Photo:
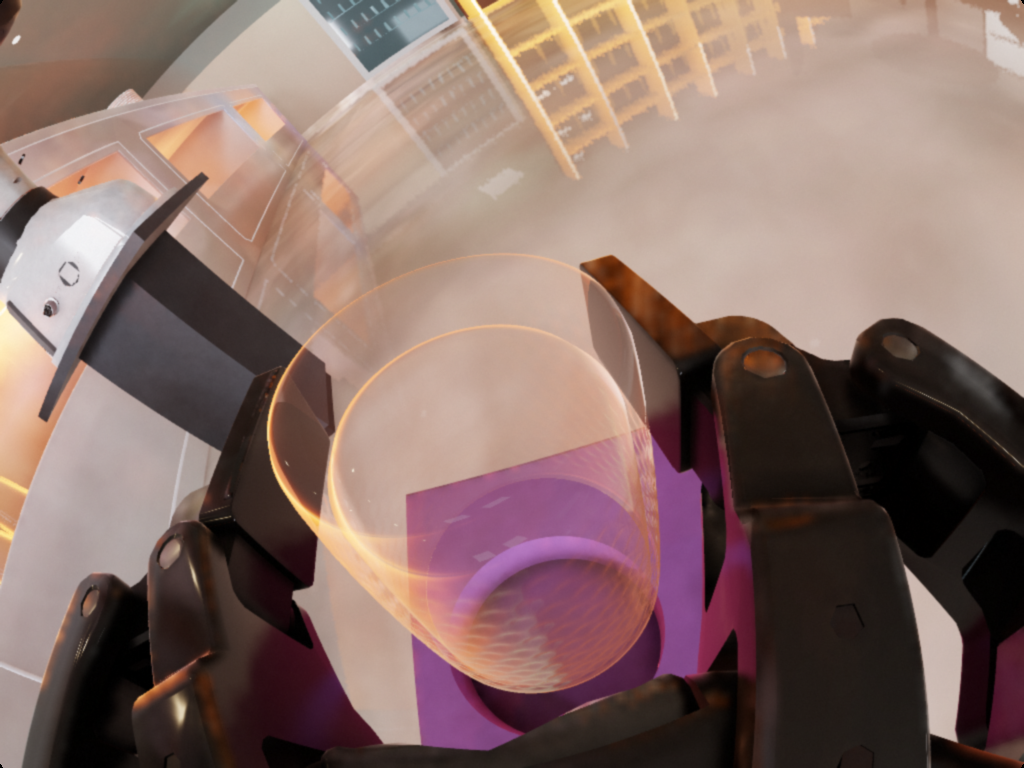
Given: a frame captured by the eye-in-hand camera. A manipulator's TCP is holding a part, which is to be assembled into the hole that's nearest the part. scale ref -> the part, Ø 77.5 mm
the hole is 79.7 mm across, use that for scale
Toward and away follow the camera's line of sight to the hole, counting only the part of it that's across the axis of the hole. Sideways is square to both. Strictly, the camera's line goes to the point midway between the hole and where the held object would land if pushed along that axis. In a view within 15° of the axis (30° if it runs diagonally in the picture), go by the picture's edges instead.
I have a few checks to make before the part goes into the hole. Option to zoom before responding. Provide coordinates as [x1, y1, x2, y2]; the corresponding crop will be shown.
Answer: [280, 198, 850, 768]
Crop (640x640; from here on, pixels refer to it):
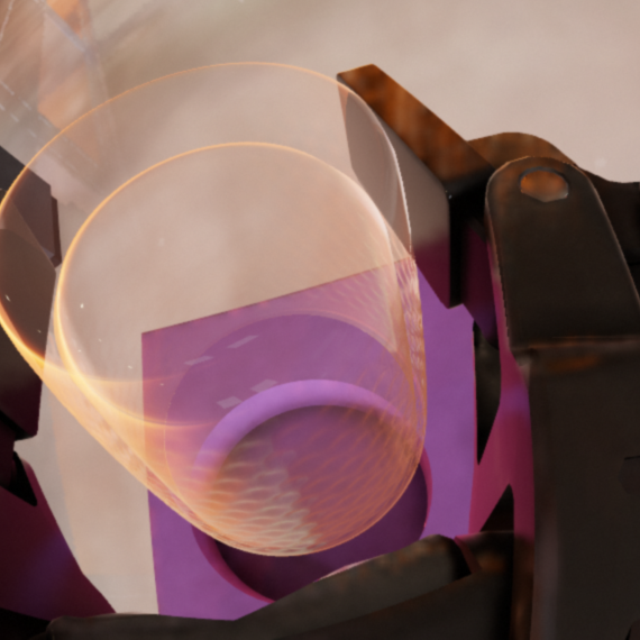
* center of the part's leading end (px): (286, 422)
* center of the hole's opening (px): (306, 487)
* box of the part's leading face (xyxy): [157, 309, 425, 555]
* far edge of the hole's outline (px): (252, 396)
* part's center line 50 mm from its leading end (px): (243, 333)
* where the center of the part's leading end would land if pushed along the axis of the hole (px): (302, 451)

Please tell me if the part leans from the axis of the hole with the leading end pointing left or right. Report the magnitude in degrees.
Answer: left, 0.6°

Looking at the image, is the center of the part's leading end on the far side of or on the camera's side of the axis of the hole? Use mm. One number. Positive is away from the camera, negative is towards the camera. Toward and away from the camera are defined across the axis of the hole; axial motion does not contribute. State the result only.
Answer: 12

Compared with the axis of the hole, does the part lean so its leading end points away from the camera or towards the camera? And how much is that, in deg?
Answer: away, 1.1°

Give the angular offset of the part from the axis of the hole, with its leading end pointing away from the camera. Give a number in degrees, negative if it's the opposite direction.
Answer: 1.1
